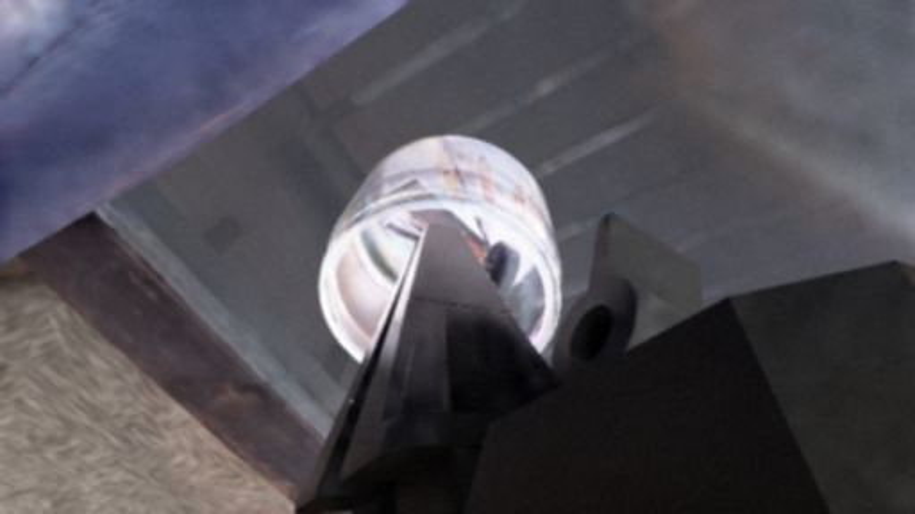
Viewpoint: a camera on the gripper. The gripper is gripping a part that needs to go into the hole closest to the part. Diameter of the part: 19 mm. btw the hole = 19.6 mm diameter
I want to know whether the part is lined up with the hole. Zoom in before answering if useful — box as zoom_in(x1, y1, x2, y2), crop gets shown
zoom_in(360, 70, 710, 420)
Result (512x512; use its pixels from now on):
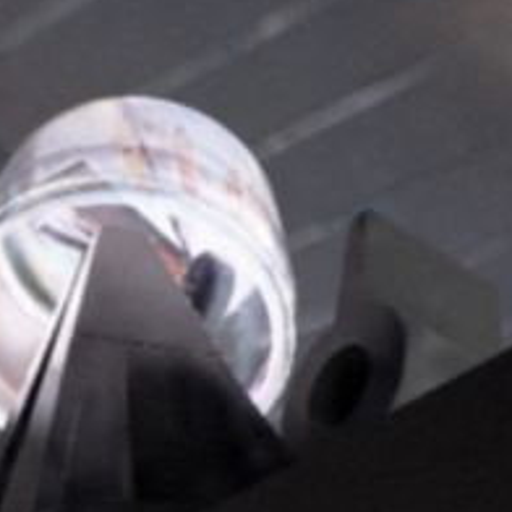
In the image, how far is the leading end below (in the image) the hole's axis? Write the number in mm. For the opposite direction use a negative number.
-3.3
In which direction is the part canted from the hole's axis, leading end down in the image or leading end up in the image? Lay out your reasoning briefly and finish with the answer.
Leading end at (211, 299)
30 mm back along its center line: (82, 245)
If it were straight, that would be at (87, 230)
The difference has a component of 14.9 px down in the image
At about 4.98 px/mm, that's 14.9 / 4.98 = 3.0 mm
Its rear end leans asin(3.0 / 30) = 6° that way, so its leading end points up in the image
=> up
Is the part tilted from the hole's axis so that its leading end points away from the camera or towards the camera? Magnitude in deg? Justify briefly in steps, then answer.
If it were straight, the part would be seen about 72° from end-on
It's seen about 67° from end-on
Its rear end leans 72 - 67 = 5° towards the camera, so its leading end points away from the camera
=> 5° away
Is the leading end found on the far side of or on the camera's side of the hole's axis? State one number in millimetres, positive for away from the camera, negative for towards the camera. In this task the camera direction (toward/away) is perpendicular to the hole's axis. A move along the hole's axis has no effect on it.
8.8
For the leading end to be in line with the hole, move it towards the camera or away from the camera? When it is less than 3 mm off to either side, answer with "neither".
towards
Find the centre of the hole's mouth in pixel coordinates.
(337, 386)
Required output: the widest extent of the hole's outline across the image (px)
94
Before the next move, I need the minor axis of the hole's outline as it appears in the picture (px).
50
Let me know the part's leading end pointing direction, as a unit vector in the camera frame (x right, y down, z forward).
[0.88, 0.37, 0.29]
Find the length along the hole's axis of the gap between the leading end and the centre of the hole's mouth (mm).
30.2
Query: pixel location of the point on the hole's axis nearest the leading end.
(216, 320)
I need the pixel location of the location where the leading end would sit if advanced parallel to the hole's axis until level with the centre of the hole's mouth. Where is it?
(326, 363)
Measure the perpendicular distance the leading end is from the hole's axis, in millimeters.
9.4
